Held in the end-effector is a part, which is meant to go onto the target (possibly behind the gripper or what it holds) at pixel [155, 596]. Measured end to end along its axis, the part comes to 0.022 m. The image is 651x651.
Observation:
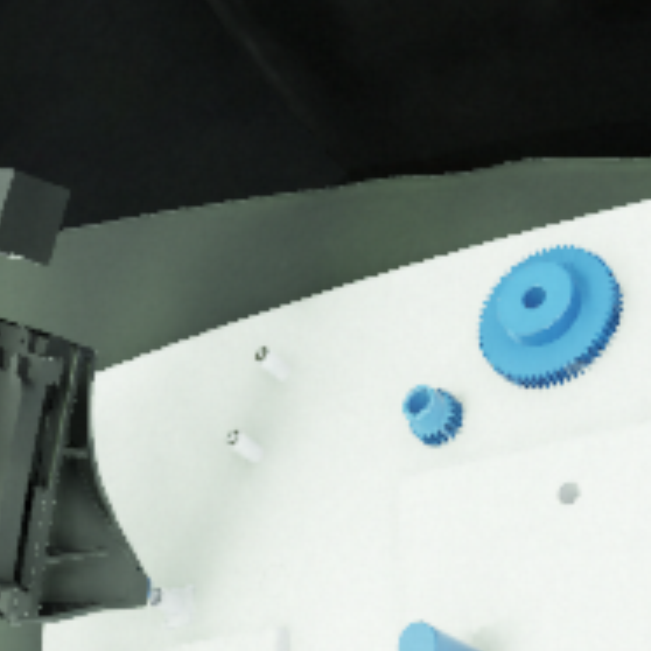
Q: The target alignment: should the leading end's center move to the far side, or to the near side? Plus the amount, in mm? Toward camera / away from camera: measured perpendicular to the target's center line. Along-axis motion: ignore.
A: Can't tell exactly from this view: somewhere between 9.0 mm to the near side and 1.0 mm to the far side. I'd look again from closer, or from another side.
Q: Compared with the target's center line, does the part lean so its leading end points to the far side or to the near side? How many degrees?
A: Unclear from this view: probably between 16° to the near side and 18° to the far side. A closer look or another angle would help.
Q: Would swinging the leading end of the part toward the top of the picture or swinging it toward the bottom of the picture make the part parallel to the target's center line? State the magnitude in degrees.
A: Unclear from this view: somewhere between 14° up and 20° down. A closer look or another angle would help.
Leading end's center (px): [141, 591]
